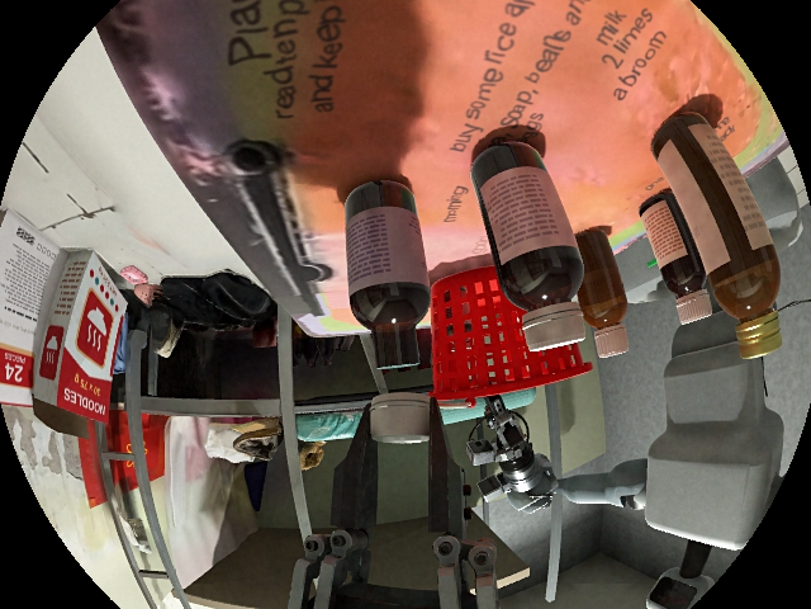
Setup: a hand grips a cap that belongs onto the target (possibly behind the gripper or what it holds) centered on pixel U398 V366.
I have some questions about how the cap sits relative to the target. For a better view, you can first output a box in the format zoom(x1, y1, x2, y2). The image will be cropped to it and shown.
zoom(330, 330, 470, 470)
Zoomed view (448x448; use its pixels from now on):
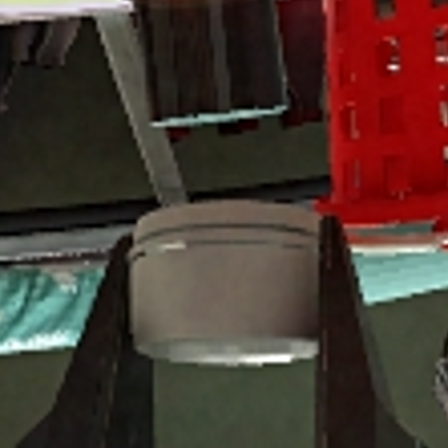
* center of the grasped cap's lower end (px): (232, 226)
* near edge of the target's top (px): (218, 113)
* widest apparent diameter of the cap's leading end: 193 px
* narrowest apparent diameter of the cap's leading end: 52 px
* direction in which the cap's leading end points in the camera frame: [-0.01, -0.82, 0.57]
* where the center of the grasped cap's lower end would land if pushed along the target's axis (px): (218, 116)
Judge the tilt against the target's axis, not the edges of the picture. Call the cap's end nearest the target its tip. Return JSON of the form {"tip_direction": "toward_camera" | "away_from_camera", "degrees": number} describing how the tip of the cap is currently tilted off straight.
{"tip_direction": "away_from_camera", "degrees": 19}
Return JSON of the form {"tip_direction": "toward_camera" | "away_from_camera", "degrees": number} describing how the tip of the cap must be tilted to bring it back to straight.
{"tip_direction": "toward_camera", "degrees": 19}
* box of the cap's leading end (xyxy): [135, 198, 329, 250]
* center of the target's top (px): (218, 117)
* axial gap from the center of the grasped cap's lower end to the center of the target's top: 16.7 mm
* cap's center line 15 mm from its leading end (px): (232, 325)
